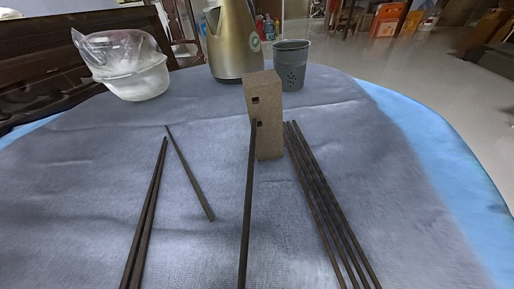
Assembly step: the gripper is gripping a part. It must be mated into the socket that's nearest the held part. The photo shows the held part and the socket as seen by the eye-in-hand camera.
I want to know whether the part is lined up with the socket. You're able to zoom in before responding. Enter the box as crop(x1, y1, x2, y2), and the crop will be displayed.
crop(220, 80, 320, 180)
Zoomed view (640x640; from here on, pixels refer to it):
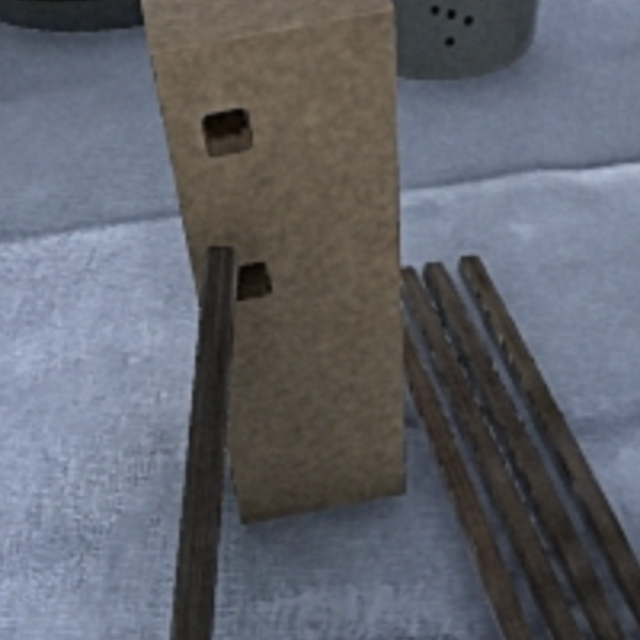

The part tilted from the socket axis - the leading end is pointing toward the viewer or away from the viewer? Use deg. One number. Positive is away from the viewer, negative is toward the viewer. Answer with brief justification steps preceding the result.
Leading end at (222, 253)
50 mm back along its center line: (203, 487)
If it were straight, that would be at (262, 439)
The difference has a component of 44.2 px away from the viewer
At about 4.55 px/mm, that's 44.2 / 4.55 = 9.7 mm
Its tail end leans asin(9.7 / 50) = 11° that way, so its leading end points toward the viewer
Answer: -11

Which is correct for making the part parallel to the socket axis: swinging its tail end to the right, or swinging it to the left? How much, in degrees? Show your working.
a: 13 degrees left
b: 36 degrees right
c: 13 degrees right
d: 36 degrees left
Leading end at (222, 253)
50 mm back along its center line: (203, 487)
If it were straight, that would be at (262, 439)
The difference has a component of 71.2 px to the left
At about 6.5 px/mm, that's 71.2 / 6.5 = 11.0 mm
Its tail end leans asin(11.0 / 50) = 13° that way, so its leading end points to the right
Answer: c

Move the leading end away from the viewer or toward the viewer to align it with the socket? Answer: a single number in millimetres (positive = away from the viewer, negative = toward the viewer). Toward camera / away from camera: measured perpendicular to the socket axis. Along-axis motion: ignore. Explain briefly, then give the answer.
Leading end at (222, 253), socket at (249, 281)
Gap along the axis ≈ 3.1 mm
Pushed straight in, it lands at (220, 244)
Its miss has a component of 43.3 px toward the viewer
Scale that way ≈ 4.35 px/mm
Offset = 43.3 / 4.35 = 10.0 mm
Answer: 10.0

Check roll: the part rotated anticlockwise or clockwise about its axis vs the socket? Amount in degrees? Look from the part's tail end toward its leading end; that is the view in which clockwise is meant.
Unclear from this view: probably between 34 degrees clockwise and 5 degrees clockwise. I'd look again from closer, or from another side.

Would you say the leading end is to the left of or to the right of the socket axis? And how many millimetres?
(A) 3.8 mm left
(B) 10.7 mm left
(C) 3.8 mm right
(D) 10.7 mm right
A

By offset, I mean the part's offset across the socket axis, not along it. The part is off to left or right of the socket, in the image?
Left
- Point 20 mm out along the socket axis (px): (265, 345)
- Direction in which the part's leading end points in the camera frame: [0.05, -0.83, 0.56]
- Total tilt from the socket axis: 17 degrees
